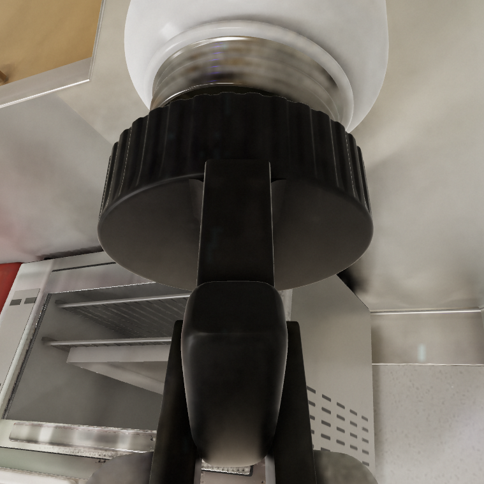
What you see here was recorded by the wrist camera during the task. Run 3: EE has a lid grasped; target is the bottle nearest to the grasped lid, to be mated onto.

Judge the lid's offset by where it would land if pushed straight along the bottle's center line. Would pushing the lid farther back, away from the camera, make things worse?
No
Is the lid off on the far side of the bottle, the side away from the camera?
No
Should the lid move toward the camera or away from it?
away
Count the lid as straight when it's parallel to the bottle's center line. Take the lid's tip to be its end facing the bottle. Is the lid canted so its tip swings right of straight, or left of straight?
Left
